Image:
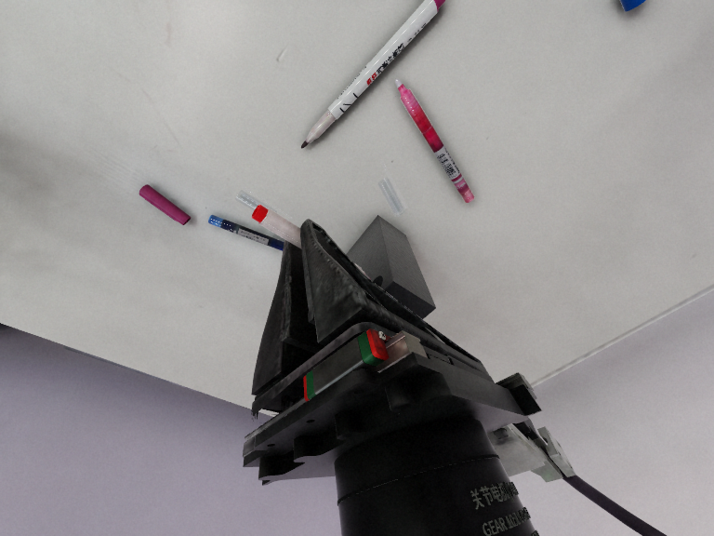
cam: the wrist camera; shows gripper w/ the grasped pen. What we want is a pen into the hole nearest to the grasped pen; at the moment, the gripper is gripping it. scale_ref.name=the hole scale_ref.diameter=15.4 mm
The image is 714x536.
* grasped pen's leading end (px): x=369, y=281
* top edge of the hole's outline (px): x=381, y=276
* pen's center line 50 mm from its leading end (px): x=310, y=244
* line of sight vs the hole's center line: 65°
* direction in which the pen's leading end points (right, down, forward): [0.69, 0.44, 0.57]
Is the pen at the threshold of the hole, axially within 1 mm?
no
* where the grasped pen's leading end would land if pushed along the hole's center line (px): x=376, y=285
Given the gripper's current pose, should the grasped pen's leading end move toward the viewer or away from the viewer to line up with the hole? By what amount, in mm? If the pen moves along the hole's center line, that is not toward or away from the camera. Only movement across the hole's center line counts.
0 mm
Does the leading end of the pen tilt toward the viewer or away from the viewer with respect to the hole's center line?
away
